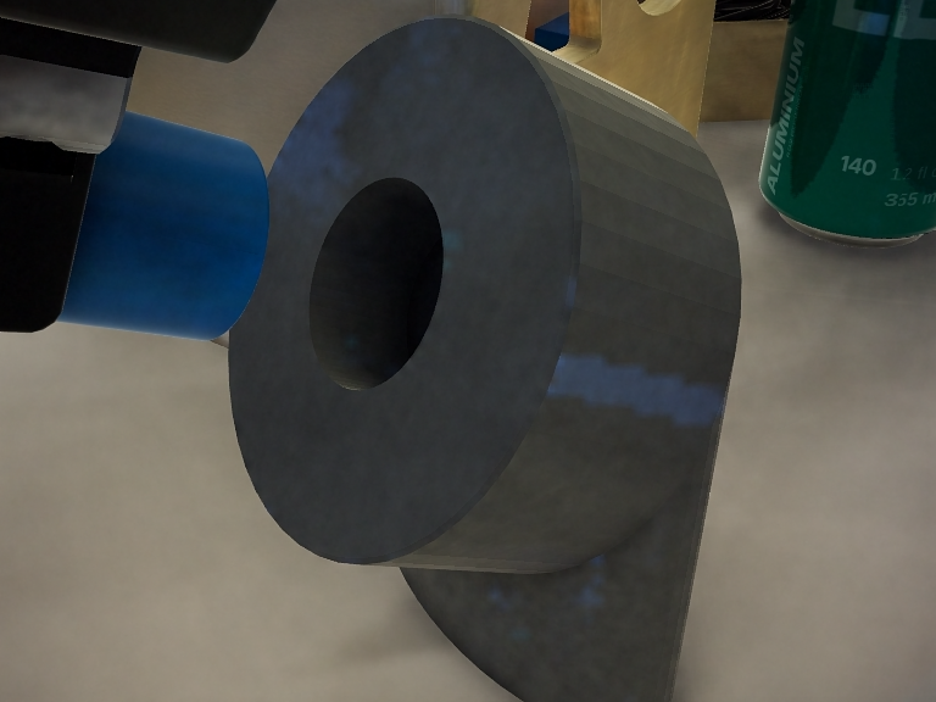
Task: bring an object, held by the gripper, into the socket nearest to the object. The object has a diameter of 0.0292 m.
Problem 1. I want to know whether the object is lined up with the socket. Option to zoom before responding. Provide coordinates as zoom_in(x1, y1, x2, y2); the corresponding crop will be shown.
zoom_in(30, 60, 570, 600)
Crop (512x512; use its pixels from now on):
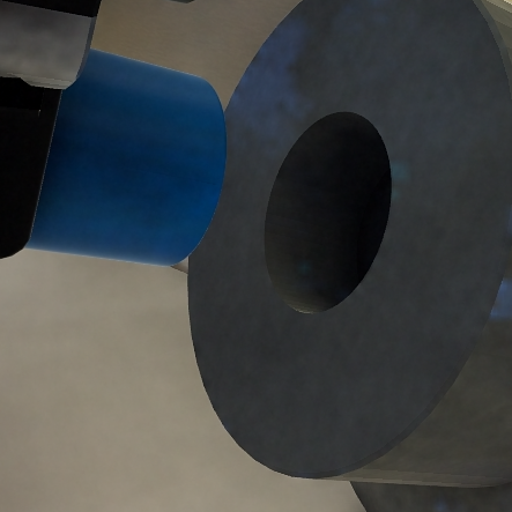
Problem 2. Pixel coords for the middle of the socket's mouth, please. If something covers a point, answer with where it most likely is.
(323, 211)
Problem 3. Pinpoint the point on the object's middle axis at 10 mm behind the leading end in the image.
(117, 159)
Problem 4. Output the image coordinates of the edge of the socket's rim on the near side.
(385, 228)
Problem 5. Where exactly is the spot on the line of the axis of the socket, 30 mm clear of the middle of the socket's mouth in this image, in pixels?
(167, 170)
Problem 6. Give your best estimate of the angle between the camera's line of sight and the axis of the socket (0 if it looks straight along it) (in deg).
55
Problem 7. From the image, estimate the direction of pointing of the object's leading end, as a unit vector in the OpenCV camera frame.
[0.77, 0.12, 0.63]
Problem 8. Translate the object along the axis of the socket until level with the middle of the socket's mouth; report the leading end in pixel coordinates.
(328, 211)
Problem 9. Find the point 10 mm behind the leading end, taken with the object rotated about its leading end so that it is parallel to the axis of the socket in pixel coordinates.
(118, 155)
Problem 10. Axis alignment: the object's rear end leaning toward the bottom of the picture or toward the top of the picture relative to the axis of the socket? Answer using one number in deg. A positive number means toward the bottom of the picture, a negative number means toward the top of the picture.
4
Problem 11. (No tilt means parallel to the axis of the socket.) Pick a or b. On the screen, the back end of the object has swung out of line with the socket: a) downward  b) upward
a
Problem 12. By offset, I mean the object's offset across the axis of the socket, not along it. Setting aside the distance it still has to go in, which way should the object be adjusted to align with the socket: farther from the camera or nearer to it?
Farther
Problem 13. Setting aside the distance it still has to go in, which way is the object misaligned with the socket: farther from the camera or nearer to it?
Nearer
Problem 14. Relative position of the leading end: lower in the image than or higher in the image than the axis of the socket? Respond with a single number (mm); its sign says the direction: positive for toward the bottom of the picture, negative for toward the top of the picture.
-0.3
